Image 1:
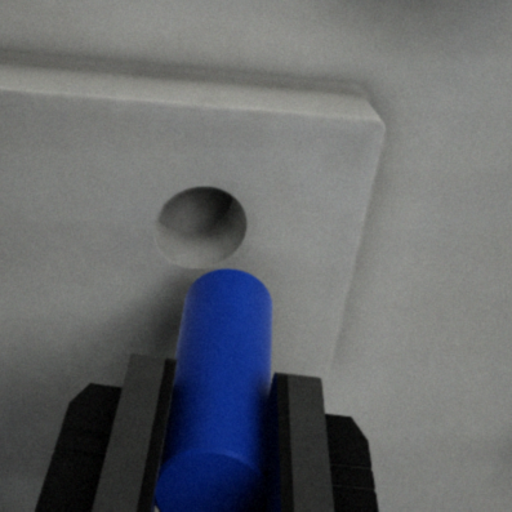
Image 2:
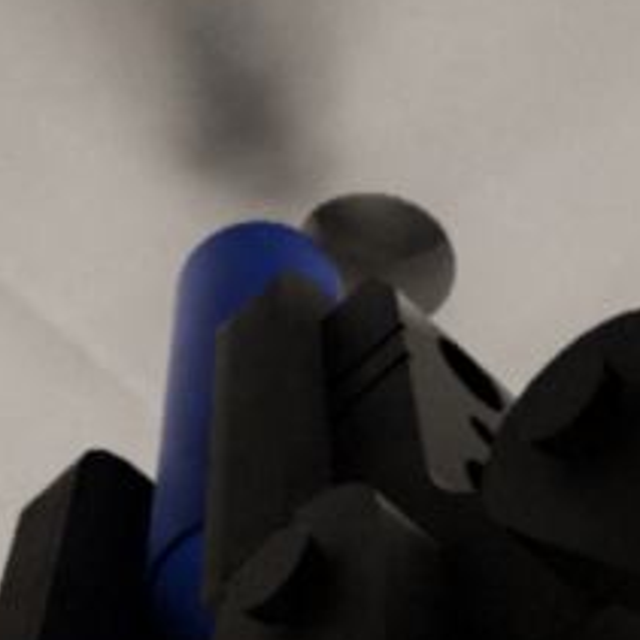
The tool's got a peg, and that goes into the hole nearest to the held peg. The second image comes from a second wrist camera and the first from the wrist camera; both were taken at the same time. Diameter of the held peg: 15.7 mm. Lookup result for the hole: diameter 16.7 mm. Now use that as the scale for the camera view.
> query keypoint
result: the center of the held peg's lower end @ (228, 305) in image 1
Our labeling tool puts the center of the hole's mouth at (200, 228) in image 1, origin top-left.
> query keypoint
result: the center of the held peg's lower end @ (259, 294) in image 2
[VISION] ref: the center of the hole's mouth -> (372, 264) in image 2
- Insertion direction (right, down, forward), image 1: [-0.22, -0.50, 0.84]
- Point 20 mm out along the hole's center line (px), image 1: (218, 286)
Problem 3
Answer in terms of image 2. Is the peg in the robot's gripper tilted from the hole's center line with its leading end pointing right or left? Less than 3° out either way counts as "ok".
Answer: Left
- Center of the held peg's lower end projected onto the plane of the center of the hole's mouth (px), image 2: (277, 231)
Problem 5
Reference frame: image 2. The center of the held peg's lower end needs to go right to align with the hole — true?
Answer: Yes
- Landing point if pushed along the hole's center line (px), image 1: (218, 272)
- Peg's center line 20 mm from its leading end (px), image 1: (222, 370)
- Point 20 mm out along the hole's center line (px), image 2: (350, 383)
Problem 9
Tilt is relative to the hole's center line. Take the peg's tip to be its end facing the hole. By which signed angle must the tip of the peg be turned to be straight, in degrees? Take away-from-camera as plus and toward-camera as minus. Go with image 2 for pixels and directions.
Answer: -10°
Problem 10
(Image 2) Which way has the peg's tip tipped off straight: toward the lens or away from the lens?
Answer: Away from the lens, by 10°.
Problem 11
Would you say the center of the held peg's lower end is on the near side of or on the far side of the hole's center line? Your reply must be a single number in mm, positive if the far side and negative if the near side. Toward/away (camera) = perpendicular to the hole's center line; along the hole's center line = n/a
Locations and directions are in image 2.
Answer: -1.3
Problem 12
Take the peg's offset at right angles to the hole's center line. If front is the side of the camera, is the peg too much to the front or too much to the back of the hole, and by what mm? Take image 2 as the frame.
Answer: Too much to the front, 1.3 mm.
